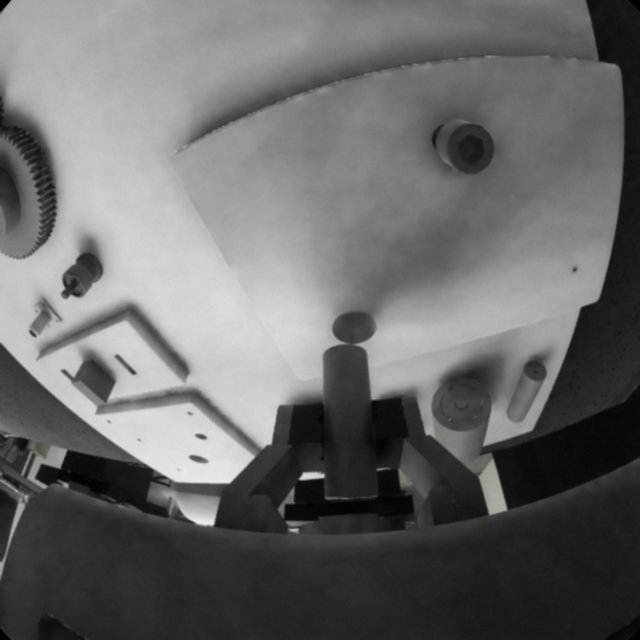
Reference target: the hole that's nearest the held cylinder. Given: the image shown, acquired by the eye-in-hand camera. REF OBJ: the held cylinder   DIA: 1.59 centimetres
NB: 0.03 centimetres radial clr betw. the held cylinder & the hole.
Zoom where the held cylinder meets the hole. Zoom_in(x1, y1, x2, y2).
zoom_in(180, 240, 480, 540)
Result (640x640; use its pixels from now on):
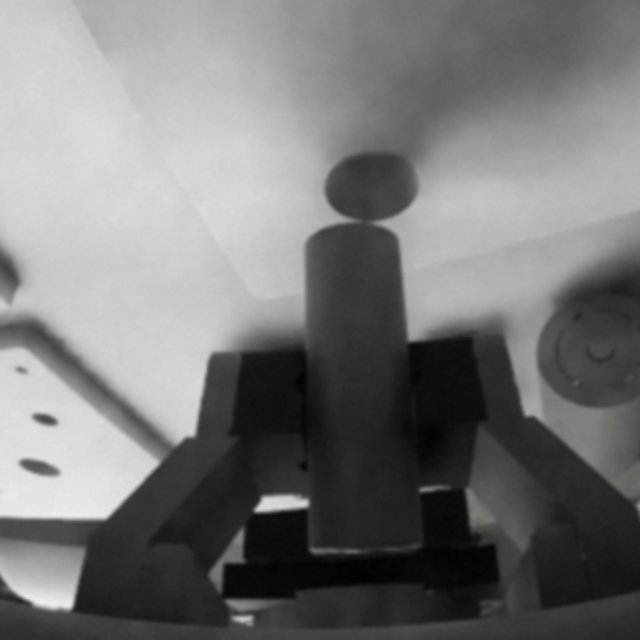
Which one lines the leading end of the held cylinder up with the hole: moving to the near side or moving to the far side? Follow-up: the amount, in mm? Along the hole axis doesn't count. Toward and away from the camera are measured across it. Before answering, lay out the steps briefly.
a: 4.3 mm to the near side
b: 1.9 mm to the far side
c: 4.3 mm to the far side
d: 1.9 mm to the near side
Leading end at (351, 244), hole at (372, 188)
Gap along the axis ≈ 11.0 mm
Pushed straight in, it lands at (348, 198)
Its miss has a component of 7.9 px to the far side
Scale that way ≈ 4.08 px/mm
Offset = 7.9 / 4.08 = 1.9 mm
=> d
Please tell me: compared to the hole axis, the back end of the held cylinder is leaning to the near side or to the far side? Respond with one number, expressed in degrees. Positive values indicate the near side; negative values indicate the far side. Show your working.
Leading end at (351, 244)
30 mm back along its center line: (360, 422)
If it were straight, that would be at (361, 404)
The difference has a component of 22.8 px to the far side
At about 3.12 px/mm, that's 22.8 / 3.12 = 7.3 mm
Its back end leans asin(7.3 / 30) = 14° that way, so its leading end points to the near side
=> -14
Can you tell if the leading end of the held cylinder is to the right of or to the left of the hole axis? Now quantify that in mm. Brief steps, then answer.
Leading end at (351, 244), hole at (372, 188)
Gap along the axis ≈ 11.0 mm
Pushed straight in, it lands at (348, 198)
Its miss has a component of 25.2 px left
Scale that way ≈ 5.64 px/mm
Offset = 25.2 / 5.64 = 4.5 mm
=> 4.5 mm left
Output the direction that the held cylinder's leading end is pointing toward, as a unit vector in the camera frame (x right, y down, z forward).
[-0.01, -0.83, 0.56]
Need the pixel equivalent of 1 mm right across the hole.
5.7
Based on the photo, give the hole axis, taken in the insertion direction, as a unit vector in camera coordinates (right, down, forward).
[0.00, -0.66, 0.75]
